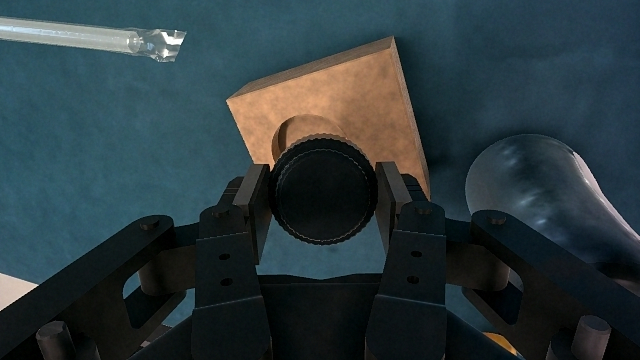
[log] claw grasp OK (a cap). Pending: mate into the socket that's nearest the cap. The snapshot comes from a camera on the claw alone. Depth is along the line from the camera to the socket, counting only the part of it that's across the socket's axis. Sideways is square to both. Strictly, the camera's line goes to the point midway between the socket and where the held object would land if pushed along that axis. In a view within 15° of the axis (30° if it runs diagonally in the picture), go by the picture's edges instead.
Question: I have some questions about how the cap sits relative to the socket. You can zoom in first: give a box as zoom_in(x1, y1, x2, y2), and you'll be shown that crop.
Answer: zoom_in(250, 30, 520, 300)
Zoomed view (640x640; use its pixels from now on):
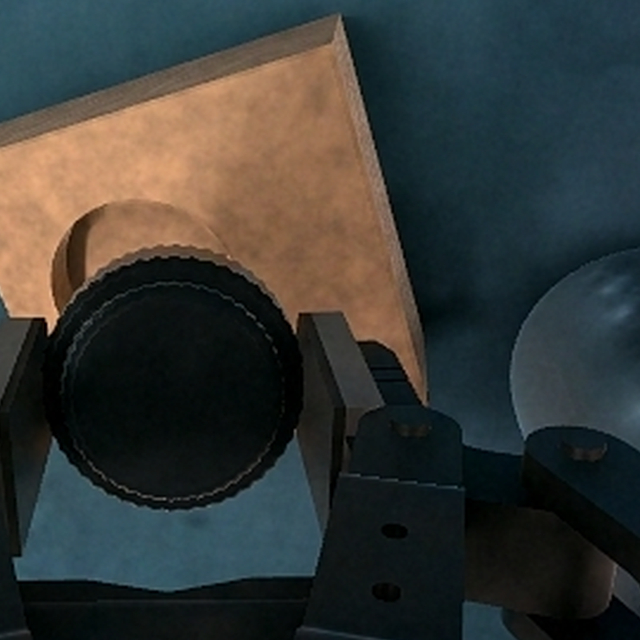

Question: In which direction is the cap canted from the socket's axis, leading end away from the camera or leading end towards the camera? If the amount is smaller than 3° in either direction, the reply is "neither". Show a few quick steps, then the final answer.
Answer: Leading end at (173, 364)
20 mm back along its center line: (173, 397)
If it were straight, that would be at (149, 427)
The difference has a component of 33.4 px towards the camera
At about 5.5 px/mm, that's 33.4 / 5.5 = 6.1 mm
Its rear end leans asin(6.1 / 20) = 18° that way, so its leading end points away from the camera
=> away

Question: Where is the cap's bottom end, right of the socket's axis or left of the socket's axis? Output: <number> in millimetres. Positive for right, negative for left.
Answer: 11.2

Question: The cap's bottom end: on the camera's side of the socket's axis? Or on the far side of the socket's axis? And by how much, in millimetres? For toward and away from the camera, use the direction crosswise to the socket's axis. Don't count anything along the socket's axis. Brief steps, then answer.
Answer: Leading end at (173, 364), socket at (143, 291)
Gap along the axis ≈ 49.2 mm
Pushed straight in, it lands at (216, 255)
Its miss has a component of 63.5 px towards the camera
Scale that way ≈ 4.15 px/mm
Offset = 63.5 / 4.15 = 15.3 mm
=> 15.3 mm to the camera's side

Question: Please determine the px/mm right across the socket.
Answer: 4.5

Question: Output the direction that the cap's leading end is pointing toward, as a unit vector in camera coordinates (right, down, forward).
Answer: [0.01, -0.24, 0.97]

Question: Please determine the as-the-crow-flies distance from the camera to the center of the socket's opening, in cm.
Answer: 21.6 cm
